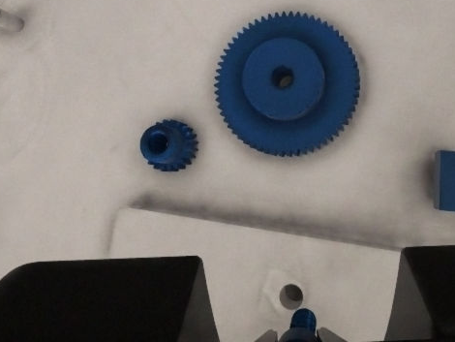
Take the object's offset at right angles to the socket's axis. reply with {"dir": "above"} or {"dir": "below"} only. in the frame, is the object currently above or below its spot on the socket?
{"dir": "below"}
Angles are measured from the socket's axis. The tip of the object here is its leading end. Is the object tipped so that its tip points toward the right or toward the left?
Its tip points toward the left.
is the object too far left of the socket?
no
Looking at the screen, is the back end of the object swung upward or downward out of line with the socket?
downward
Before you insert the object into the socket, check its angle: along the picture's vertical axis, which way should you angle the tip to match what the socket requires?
Down
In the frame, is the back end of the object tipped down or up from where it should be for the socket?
down
